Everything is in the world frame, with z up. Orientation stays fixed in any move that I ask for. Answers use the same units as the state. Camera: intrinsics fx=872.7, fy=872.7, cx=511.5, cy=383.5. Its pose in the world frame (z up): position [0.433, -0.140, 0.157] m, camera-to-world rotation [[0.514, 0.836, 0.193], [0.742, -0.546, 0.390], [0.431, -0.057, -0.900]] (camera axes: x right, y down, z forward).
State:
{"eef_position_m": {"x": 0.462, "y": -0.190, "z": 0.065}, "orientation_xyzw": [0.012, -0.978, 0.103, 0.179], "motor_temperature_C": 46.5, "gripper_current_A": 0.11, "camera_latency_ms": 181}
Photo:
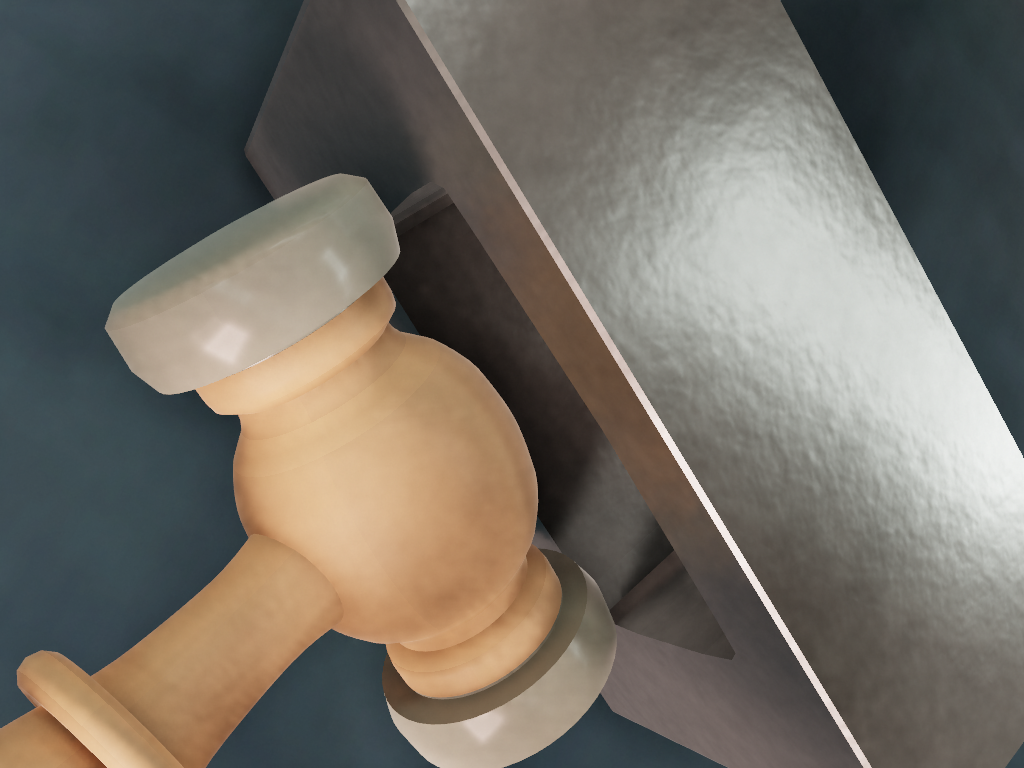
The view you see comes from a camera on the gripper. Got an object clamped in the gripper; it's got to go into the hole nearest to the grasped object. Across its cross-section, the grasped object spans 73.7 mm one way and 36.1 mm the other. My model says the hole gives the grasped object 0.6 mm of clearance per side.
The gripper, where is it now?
{"x": 0.462, "y": -0.190, "z": 0.065}
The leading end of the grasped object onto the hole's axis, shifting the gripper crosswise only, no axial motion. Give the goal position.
{"x": 0.472, "y": -0.190, "z": 0.066}
